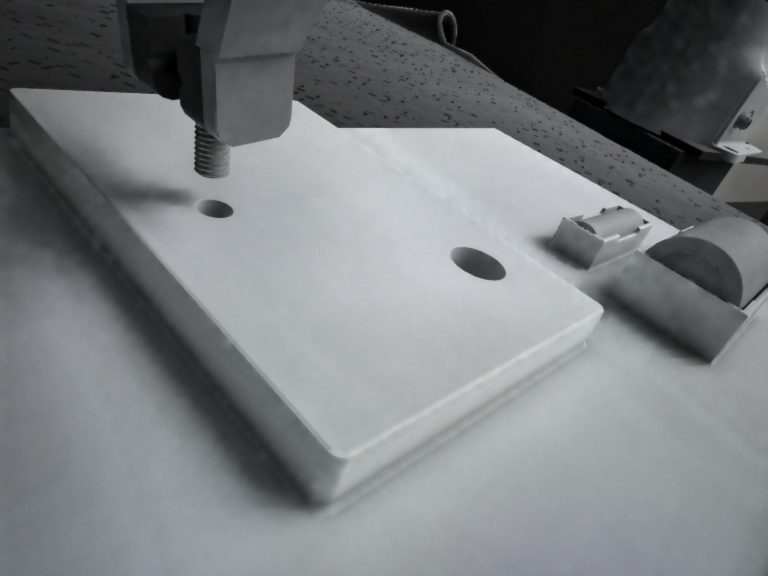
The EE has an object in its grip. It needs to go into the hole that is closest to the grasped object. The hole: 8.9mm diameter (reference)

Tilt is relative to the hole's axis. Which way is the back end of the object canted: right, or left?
It's canted left.
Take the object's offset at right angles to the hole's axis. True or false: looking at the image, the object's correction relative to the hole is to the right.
True
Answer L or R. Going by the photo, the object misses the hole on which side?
L
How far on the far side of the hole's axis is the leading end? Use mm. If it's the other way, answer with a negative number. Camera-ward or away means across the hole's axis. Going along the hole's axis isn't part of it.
2
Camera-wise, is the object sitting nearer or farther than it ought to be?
farther
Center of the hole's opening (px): x=214, y=208
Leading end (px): x=211, y=171
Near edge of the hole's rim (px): x=213, y=216
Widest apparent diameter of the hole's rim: 38 px
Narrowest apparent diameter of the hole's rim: 17 px
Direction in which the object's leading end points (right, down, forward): [-0.20, 0.81, 0.55]
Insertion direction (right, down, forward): [-0.30, 0.80, 0.52]
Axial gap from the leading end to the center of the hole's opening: 8 mm
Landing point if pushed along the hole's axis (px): x=207, y=202
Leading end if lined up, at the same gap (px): x=219, y=177
